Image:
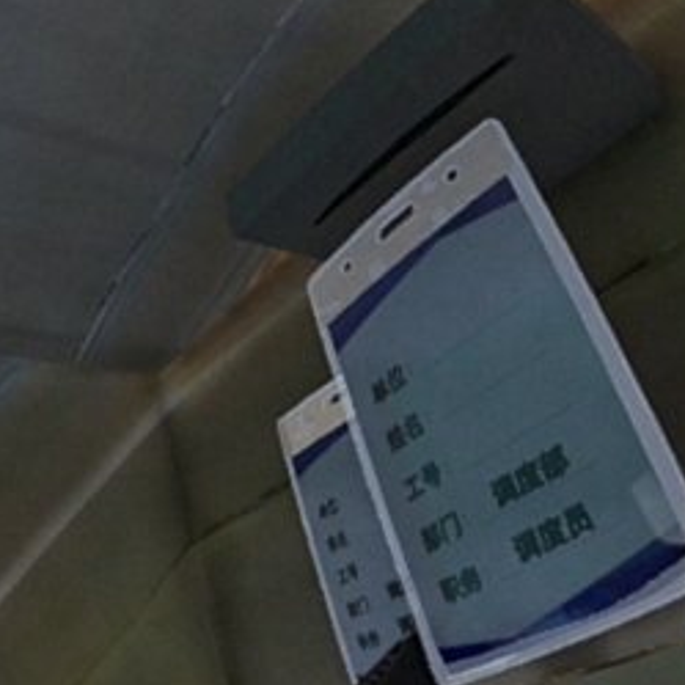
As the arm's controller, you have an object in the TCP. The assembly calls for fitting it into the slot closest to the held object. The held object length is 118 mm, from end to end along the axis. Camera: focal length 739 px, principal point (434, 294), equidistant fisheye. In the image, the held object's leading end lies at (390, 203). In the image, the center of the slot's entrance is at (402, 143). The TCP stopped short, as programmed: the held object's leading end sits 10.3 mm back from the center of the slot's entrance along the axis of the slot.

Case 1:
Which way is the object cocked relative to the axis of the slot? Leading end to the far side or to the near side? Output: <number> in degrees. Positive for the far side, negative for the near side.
3

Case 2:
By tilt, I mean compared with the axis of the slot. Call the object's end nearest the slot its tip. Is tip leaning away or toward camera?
away

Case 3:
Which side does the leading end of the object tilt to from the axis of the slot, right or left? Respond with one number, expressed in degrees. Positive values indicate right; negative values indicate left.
-2

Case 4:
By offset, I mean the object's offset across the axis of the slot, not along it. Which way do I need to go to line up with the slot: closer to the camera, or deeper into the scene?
Closer to the camera.

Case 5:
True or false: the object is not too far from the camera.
False

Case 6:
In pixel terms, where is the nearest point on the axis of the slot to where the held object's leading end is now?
(413, 173)

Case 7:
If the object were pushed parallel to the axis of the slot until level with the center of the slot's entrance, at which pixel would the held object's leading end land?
(379, 174)
